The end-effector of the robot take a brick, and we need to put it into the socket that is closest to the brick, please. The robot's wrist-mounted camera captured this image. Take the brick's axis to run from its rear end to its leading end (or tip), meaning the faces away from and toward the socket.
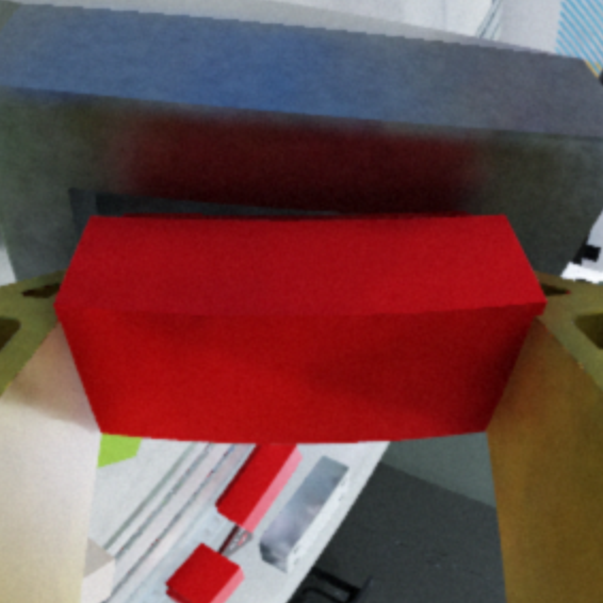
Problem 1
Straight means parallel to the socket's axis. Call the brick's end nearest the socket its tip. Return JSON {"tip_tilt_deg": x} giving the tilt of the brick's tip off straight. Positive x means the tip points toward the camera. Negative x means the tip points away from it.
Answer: {"tip_tilt_deg": -9}

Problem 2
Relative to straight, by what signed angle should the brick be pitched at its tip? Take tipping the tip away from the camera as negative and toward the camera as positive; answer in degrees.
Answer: +9°

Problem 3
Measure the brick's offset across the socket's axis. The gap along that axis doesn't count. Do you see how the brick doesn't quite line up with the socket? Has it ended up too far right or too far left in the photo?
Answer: It's ended up too far right.

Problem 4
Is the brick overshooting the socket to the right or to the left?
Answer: right

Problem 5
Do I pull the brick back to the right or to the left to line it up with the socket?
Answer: left

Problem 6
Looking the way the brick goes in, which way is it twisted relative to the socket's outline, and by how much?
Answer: Counterclockwise, 7°

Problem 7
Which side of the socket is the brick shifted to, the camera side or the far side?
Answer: The camera side, 3.3 mm.

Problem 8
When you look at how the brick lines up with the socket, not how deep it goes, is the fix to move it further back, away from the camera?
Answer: Yes
